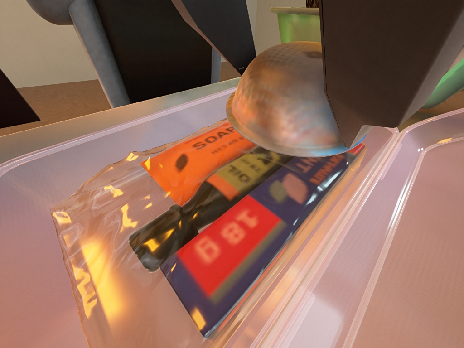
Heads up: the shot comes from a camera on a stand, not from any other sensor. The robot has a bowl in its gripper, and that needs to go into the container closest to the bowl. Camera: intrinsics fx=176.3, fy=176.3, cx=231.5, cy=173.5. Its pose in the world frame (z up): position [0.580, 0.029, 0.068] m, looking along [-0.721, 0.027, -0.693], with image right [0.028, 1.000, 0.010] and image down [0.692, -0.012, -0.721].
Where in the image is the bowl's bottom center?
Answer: (293, 108)
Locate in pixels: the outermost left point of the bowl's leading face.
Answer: (227, 102)
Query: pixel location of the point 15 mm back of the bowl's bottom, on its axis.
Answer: (304, 70)
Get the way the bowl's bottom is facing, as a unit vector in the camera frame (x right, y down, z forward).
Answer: [0.01, 0.62, 0.78]
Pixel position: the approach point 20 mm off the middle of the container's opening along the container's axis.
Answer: (228, 98)
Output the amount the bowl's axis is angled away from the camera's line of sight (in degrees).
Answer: 60°
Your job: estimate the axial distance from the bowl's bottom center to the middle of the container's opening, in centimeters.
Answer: 1.4 cm
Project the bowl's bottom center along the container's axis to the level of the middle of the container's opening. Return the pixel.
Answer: (285, 137)
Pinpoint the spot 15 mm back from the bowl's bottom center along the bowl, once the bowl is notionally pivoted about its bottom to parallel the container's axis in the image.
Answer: (303, 68)
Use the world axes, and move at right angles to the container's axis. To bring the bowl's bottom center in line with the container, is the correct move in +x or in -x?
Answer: +x
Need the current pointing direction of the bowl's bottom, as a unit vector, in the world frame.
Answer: [-0.14, 0.02, -0.99]
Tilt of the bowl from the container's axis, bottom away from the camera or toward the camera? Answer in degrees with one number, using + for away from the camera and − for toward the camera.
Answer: 8
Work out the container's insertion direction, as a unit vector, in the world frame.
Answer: [0.00, 0.00, -1.00]
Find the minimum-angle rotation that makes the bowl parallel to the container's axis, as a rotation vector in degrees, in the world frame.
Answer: [-1, -8, 0]
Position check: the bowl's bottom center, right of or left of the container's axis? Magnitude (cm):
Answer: right, 2.6 cm
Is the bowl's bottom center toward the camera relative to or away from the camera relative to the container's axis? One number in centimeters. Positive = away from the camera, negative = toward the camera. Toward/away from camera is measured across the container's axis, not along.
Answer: 1.0
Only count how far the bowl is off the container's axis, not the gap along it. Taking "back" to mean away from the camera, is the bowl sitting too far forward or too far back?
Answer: too far back
